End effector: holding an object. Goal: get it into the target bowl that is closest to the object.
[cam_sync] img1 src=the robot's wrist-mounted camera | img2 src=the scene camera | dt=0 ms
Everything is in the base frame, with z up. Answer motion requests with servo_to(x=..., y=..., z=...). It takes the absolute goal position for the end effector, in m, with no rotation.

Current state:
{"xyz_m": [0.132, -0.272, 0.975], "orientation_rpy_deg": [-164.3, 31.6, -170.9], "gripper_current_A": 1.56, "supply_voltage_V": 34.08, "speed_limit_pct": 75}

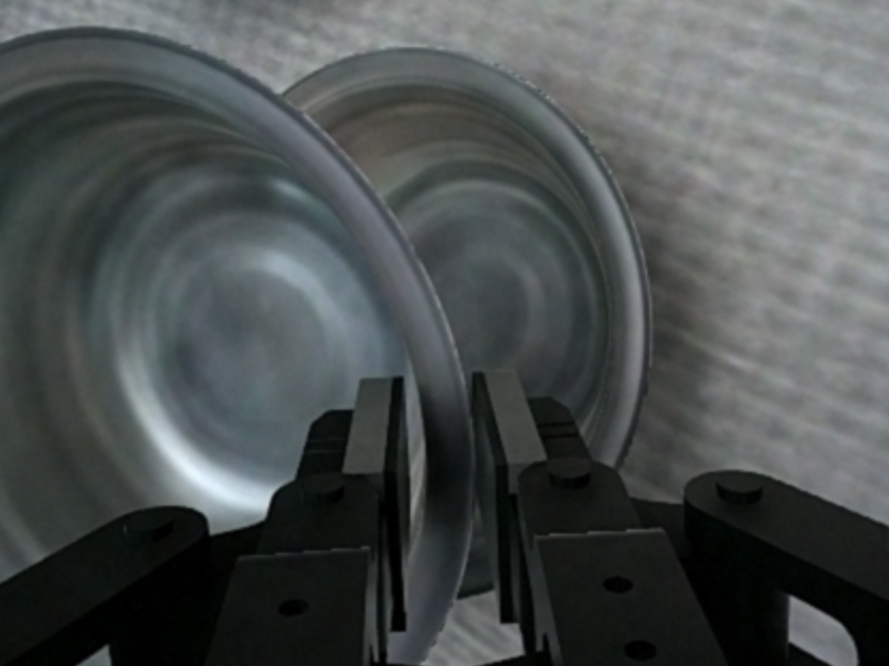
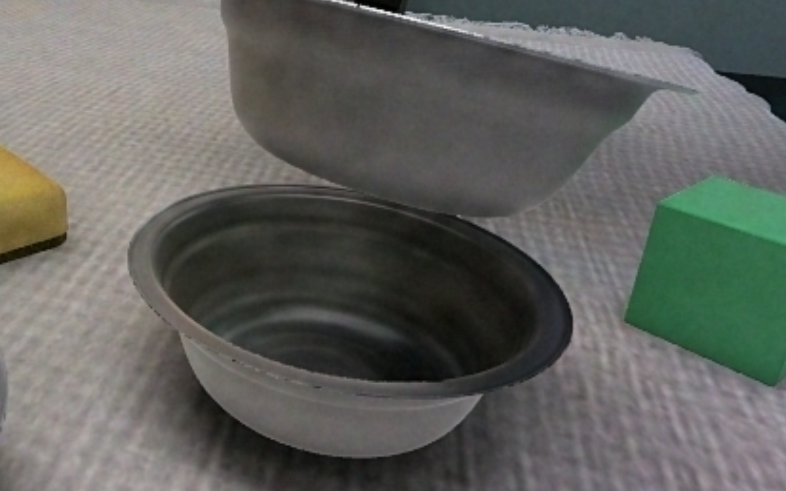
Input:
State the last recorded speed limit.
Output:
75%
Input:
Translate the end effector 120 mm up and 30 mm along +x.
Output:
servo_to(x=0.162, y=-0.272, z=1.095)
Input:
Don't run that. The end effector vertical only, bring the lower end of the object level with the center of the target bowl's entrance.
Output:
servo_to(x=0.132, y=-0.272, z=0.940)
